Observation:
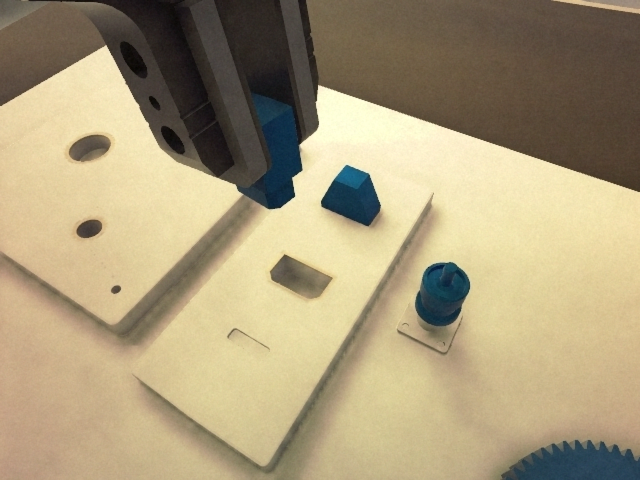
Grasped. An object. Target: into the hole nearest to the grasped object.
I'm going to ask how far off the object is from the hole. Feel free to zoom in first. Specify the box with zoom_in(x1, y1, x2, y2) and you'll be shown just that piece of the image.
zoom_in(170, 150, 370, 350)
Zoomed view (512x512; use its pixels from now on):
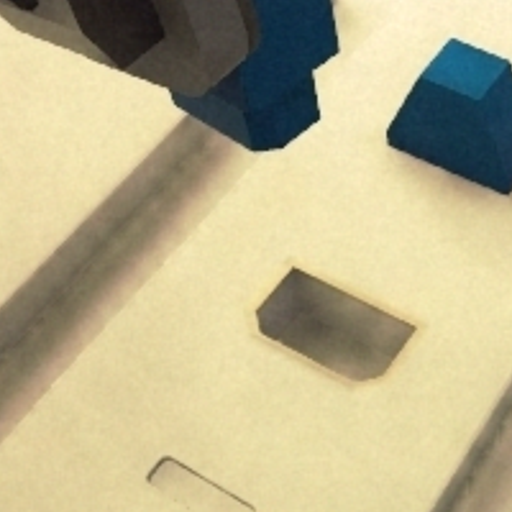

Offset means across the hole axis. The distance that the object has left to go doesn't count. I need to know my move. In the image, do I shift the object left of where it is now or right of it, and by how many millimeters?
Right of it, 6.7 mm

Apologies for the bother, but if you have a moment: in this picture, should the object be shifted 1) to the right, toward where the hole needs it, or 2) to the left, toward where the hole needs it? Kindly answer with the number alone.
1

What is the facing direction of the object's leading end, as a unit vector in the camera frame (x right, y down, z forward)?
[0.10, 0.67, 0.73]

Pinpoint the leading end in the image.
[240, 108]

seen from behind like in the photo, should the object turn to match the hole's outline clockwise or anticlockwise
anticlockwise

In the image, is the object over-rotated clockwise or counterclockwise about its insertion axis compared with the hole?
clockwise

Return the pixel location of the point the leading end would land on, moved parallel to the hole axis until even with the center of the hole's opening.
[278, 316]

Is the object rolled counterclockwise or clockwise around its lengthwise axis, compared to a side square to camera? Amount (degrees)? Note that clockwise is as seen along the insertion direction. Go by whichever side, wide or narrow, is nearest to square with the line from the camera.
counterclockwise, 33 degrees

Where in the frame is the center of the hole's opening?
[331, 325]

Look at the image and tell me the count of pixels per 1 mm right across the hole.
7.5

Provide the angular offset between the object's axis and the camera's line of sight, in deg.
51 degrees

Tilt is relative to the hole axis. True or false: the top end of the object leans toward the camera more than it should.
False

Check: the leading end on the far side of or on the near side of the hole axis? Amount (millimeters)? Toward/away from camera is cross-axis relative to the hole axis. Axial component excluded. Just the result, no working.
far side, 2.8 mm

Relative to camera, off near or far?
Far
